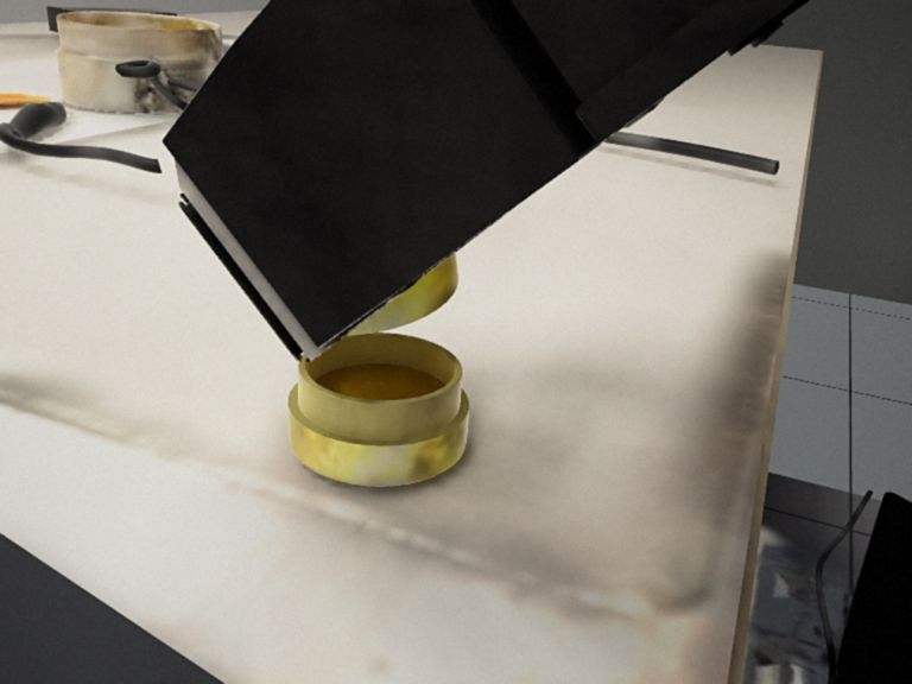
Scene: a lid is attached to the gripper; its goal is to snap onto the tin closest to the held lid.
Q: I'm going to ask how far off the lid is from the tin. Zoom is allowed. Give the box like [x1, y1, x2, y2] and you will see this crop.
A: [240, 220, 530, 510]
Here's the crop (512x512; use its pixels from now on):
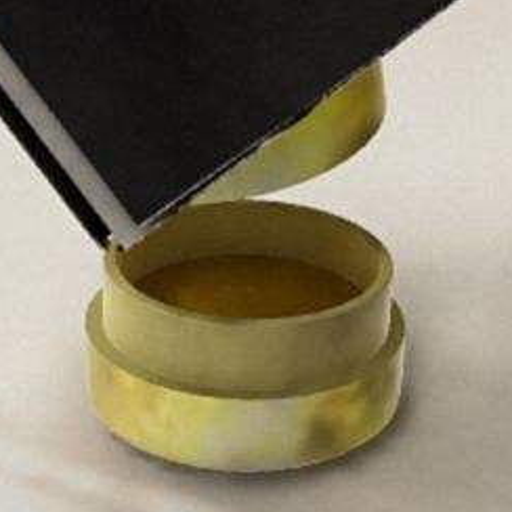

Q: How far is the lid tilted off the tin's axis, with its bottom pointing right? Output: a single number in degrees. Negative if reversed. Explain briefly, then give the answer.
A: Bottom at [227, 119]
10 mm back along its center line: [210, 22]
If it were straight, that would be at [230, 17]
The difference has a component of 20.1 px left
At about 11.09 px/mm, that's 20.1 / 11.09 = 1.8 mm
Its top leans asin(1.8 / 10) = 10° that way, so its bottom points right
Answer: 10

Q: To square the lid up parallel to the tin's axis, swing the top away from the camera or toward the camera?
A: away

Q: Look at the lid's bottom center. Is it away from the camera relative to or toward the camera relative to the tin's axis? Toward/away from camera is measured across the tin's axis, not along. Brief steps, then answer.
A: Bottom at [227, 119], tin at [249, 256]
Gap along the axis ≈ 10.8 mm
Pushed straight on, it lands at [224, 224]
Its miss has a component of 30.8 px away from the camera
Scale that way ≈ 4.49 px/mm
Offset = 30.8 / 4.49 = 6.9 mm
Answer: away
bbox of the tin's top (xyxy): [104, 198, 392, 324]
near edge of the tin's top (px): [248, 325]
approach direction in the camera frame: [-0.07, 0.91, 0.41]
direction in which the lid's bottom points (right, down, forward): [0.11, 0.84, 0.53]
